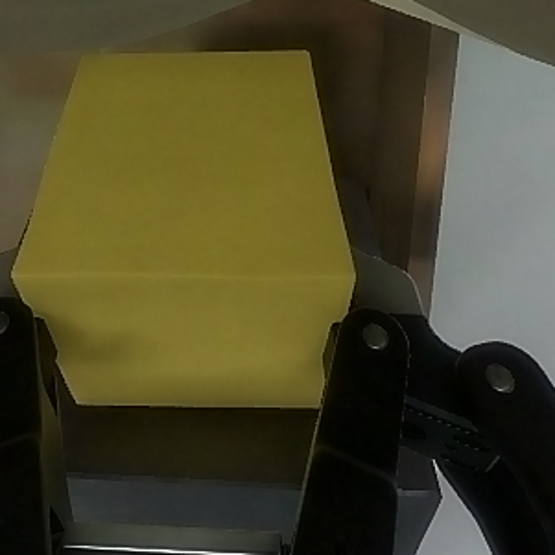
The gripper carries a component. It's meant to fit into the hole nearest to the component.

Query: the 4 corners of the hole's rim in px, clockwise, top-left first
(125, 201), (308, 204), (337, 419), (78, 408)
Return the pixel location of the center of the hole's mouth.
(211, 290)
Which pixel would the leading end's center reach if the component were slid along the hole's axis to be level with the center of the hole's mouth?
(202, 290)
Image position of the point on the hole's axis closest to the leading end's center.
(211, 283)
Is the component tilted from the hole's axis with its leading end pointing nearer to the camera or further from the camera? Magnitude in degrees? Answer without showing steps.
further, 5 degrees
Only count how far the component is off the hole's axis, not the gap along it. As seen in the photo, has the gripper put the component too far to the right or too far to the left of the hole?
It has put it too far to the left.
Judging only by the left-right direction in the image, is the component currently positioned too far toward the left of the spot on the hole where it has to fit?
Yes
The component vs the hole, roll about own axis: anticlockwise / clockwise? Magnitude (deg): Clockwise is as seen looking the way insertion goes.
anticlockwise, 2 degrees
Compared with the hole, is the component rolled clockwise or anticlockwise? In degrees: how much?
anticlockwise, 2 degrees
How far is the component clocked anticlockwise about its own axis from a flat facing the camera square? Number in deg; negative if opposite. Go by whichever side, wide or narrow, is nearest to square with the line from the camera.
-7
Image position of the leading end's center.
(201, 284)
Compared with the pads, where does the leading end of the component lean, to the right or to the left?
right
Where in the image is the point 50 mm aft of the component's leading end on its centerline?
(191, 171)
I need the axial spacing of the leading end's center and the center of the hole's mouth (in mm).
3 mm
